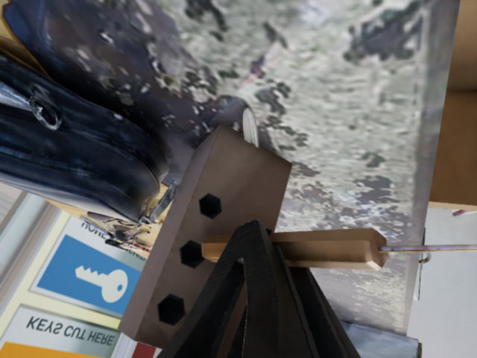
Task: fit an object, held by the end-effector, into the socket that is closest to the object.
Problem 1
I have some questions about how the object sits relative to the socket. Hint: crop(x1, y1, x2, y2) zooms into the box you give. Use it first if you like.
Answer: crop(140, 200, 240, 300)
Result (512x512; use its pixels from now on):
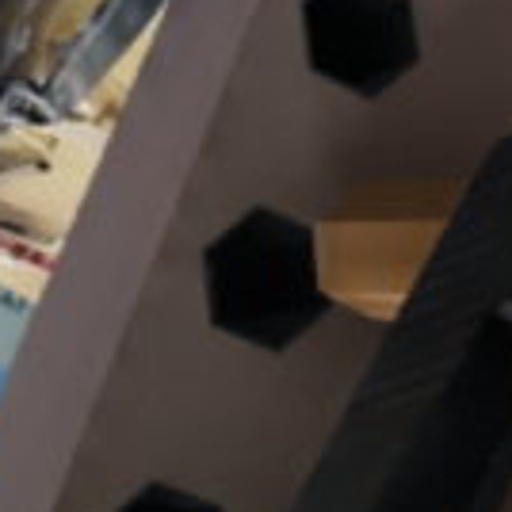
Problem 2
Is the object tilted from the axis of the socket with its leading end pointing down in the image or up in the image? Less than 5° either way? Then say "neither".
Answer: Up
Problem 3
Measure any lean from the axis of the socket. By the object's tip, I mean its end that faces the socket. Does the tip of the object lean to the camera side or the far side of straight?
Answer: It leans to the camera side, by 10°.
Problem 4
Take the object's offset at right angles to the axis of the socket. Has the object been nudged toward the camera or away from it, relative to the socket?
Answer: Away from it
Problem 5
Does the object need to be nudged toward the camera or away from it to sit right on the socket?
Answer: Toward it
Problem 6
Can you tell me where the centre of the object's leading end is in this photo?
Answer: [357, 250]
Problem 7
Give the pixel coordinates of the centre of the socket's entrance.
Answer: [268, 278]
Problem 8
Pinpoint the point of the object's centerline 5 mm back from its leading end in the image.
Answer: [390, 250]
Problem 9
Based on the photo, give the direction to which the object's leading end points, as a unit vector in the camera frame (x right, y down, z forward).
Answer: [-0.62, 0.16, 0.77]
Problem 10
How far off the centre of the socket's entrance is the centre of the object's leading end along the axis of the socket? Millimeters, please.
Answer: 9.2 mm
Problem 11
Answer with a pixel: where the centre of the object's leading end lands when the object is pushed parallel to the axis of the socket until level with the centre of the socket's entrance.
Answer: [317, 260]
